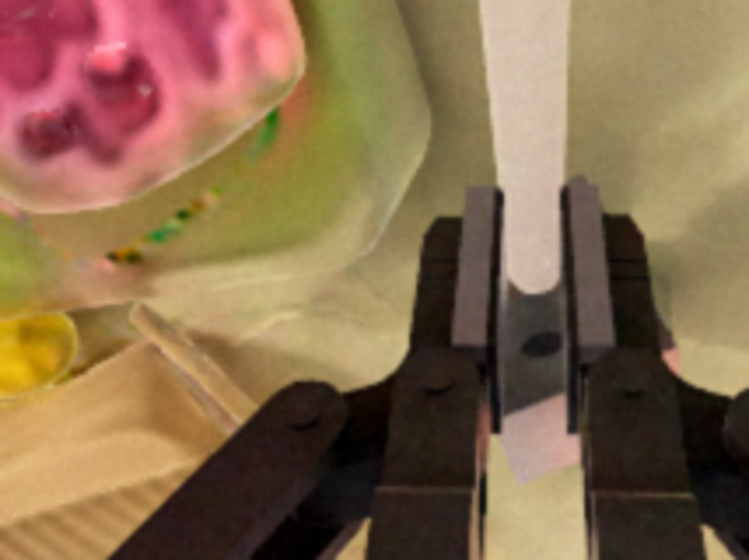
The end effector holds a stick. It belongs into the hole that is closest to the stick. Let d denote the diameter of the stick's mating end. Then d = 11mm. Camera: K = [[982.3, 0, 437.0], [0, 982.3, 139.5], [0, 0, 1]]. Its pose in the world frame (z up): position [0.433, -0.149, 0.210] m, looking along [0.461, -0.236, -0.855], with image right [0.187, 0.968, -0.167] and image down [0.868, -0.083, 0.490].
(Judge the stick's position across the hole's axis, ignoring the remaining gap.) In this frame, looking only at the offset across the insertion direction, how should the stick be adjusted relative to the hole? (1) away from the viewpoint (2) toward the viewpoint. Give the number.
2

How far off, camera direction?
4.2 mm too far from the camera.

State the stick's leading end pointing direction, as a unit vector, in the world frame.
[0.99, -0.12, -0.08]

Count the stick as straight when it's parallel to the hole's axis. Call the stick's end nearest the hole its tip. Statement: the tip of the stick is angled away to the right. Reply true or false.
false

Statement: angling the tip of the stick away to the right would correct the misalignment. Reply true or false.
true

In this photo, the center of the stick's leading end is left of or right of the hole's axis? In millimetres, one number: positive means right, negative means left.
1.0

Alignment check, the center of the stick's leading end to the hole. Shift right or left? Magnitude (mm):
1.0 mm left

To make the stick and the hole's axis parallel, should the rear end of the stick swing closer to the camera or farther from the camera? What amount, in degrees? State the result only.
19.9° closer

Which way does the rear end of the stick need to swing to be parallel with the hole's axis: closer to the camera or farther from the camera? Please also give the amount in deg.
19.9° closer

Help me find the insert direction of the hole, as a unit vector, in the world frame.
[0.90, -0.05, -0.44]
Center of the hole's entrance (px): [539, 322]
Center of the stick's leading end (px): [535, 286]
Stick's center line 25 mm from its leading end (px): [531, 178]
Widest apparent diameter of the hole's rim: 72 px
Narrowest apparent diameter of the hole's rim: 66 px
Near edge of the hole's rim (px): [547, 356]
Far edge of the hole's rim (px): [531, 290]
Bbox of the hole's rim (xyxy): [503, 290, 575, 356]
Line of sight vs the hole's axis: 25.0°
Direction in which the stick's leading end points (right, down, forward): [0.08, 0.83, 0.55]
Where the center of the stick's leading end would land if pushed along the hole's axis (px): [539, 302]
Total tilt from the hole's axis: 21.6°
